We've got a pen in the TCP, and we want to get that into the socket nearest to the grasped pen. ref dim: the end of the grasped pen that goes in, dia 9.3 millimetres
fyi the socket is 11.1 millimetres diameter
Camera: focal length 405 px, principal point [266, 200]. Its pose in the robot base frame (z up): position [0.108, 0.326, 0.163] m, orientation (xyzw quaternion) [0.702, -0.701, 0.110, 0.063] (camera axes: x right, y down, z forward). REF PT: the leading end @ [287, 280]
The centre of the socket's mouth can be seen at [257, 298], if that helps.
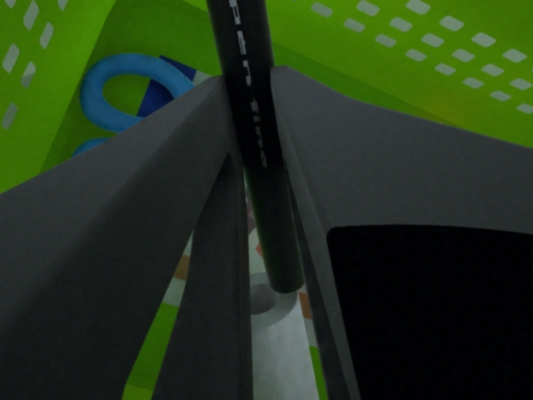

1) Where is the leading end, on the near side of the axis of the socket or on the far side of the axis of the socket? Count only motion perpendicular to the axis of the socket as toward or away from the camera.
Near side
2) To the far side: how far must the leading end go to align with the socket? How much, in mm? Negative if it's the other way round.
2
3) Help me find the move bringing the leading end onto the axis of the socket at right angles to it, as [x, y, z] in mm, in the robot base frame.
[-0.8, 7.6, -3.5]
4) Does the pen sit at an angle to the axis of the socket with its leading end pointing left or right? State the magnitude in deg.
Left, 1°
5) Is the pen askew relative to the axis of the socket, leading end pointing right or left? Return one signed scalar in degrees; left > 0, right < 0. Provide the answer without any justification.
1
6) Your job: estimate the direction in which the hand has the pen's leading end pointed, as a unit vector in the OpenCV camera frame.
[0.16, 0.81, 0.56]
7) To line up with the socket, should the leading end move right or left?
Left
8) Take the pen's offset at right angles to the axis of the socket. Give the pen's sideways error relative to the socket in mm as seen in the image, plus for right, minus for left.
+8 mm
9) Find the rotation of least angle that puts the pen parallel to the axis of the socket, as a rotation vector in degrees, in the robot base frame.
[-2, 6, -1]
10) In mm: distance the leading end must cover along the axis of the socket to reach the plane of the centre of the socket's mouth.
5 mm
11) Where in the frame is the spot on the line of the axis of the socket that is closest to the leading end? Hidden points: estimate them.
[253, 283]
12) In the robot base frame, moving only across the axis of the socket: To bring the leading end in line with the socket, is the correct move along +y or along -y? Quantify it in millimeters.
+y, 8 mm
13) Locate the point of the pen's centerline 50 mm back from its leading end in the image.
[250, 80]
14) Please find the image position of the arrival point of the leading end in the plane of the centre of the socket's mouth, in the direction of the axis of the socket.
[290, 296]
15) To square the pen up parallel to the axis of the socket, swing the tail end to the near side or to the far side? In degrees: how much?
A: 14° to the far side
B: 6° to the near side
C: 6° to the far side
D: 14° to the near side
C
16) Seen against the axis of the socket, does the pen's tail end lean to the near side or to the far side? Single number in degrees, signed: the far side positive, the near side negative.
-6
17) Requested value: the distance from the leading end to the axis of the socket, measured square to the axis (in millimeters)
8 mm
